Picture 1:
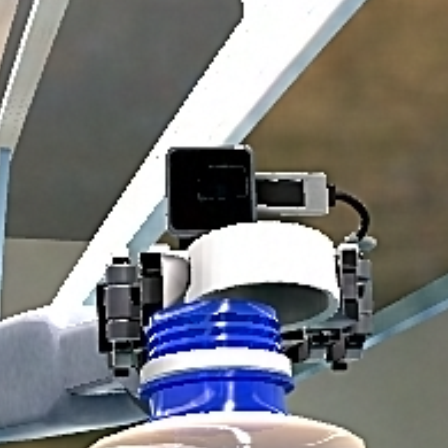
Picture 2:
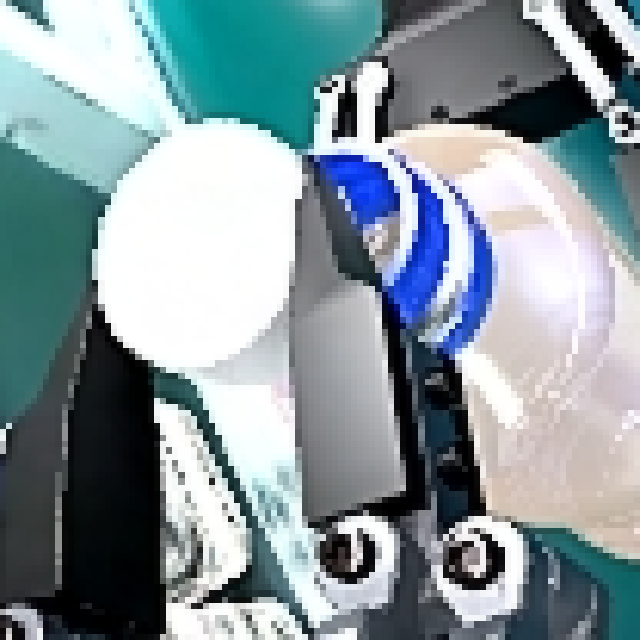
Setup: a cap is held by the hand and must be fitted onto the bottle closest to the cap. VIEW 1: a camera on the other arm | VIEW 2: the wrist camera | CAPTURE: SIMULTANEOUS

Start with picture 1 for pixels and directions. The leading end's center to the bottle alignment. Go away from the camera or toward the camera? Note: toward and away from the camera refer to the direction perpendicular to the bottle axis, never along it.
Toward

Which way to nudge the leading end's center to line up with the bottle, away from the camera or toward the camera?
Toward

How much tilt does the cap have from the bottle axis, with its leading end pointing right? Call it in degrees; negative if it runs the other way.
0.3

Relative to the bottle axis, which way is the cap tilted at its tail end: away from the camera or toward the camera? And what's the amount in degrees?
Away, 4.2 deg
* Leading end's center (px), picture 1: x=263, y=310
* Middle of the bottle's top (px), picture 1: x=213, y=317
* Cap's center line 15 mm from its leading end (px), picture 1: x=259, y=252
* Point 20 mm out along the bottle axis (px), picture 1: x=209, y=237
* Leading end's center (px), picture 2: x=251, y=268
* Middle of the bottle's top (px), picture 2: x=323, y=231
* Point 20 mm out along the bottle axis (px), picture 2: x=250, y=178
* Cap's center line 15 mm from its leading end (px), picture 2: x=193, y=239
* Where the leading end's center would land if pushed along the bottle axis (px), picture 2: x=258, y=272
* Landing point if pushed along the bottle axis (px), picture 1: x=263, y=318
